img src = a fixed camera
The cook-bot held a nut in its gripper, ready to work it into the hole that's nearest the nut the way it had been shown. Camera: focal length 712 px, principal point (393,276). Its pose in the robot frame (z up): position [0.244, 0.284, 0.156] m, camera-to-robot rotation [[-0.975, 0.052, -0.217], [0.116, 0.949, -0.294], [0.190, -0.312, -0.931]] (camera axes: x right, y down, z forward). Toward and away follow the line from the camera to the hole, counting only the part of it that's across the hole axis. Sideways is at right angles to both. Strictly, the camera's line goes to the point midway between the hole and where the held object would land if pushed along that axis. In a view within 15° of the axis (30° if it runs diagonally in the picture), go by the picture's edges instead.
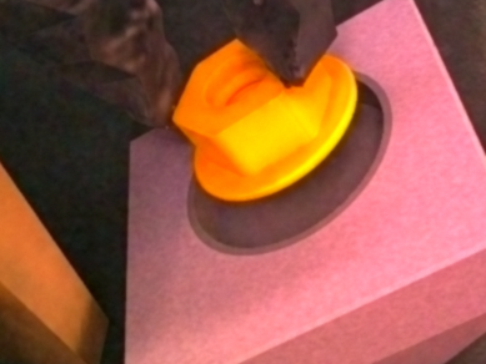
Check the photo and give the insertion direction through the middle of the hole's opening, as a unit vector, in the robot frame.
[-0.54, 0.31, -0.78]
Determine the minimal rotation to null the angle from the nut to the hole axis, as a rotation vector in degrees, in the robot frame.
[-1, -1, 0]
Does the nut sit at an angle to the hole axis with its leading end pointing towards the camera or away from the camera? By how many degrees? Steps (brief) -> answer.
Leading end at (276,128)
10 mm back along its center line: (244,89)
If it were straight, that would be at (245,90)
The difference has a component of 0.8 px away from the camera
At about 3.09 px/mm, that's 0.8 / 3.09 = 0.3 mm
Its rear end leans asin(0.3 / 10) = 2° that way, so its leading end points towards the camera
Answer: Towards, 2°
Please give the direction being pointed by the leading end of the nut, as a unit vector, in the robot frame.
[-0.55, 0.33, -0.77]
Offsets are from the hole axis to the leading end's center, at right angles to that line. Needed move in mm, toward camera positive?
3.7 mm
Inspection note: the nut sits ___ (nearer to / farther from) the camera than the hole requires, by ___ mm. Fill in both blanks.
Farther from, 3.7 mm
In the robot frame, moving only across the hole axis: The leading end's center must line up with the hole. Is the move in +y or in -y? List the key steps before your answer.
Move right ≈ -2.0 mm, along [-0.79, -0.51, 0.34]
Move away from the camera ≈ -3.7 mm, along [0.29, -0.80, -0.52]
y: -2.0 × -0.51 + -3.7 × -0.8 = 4.0 mm
Answer: +y
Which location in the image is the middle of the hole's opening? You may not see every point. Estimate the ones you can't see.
(284,156)
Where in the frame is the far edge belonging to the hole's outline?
(247,109)
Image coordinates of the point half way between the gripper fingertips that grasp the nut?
(237,108)
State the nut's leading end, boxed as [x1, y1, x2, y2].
[199, 60, 359, 203]
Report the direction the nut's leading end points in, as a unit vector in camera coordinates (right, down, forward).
[0.42, 0.52, 0.74]
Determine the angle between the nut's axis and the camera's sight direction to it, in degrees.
57°
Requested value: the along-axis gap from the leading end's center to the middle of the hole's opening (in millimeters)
3.2 mm
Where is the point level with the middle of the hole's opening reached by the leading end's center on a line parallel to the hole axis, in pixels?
(285,140)
